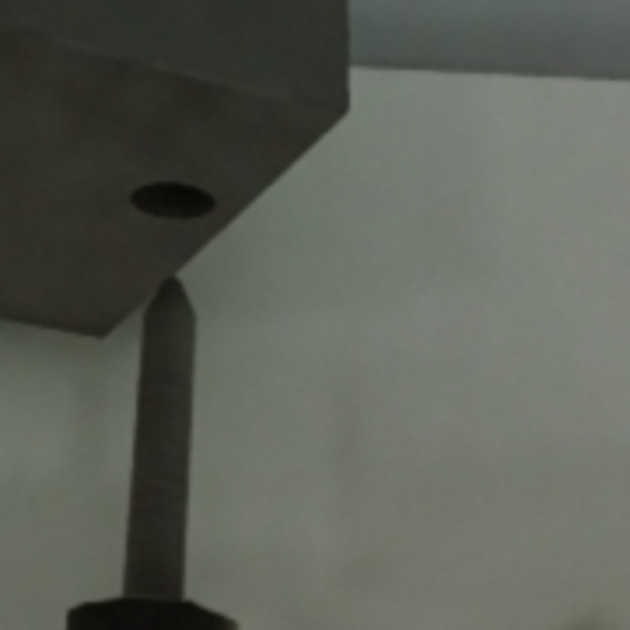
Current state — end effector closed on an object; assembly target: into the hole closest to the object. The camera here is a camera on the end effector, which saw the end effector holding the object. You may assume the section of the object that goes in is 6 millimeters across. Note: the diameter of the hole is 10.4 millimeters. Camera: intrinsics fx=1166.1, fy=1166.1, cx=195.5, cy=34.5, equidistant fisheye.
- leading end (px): [172, 281]
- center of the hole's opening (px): [172, 201]
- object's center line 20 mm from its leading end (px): [162, 438]
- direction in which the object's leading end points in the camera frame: [0.04, -0.69, 0.72]
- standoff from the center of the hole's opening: 12.2 mm
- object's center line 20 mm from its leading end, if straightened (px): [160, 452]
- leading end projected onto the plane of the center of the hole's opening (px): [179, 184]

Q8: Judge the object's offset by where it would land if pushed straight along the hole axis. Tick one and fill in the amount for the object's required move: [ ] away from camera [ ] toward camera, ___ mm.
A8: Away from camera, 4.8 mm

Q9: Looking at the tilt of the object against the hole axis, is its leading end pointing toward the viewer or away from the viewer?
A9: away

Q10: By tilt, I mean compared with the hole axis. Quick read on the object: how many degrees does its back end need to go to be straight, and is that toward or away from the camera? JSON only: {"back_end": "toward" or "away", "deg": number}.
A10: {"back_end": "away", "deg": 14}

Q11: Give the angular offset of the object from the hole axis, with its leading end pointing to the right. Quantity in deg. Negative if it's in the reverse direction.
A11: 0
